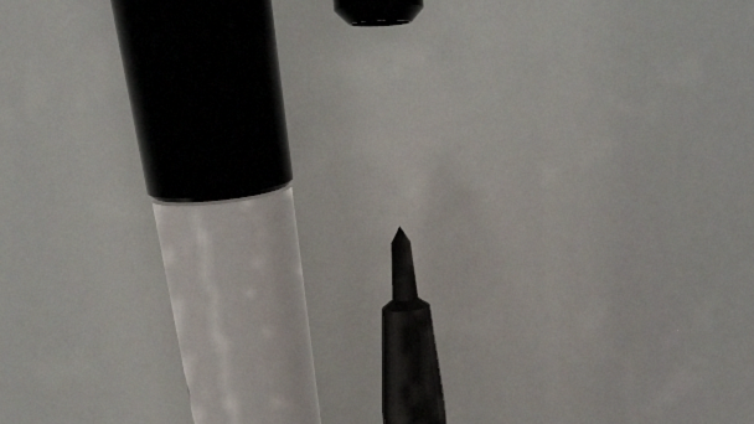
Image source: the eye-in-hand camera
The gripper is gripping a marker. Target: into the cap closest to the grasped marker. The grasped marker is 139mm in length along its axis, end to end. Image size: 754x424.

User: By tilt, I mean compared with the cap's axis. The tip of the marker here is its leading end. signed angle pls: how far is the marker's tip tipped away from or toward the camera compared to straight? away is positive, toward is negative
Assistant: +10°
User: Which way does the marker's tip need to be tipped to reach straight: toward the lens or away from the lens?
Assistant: Toward the lens, by 10°.
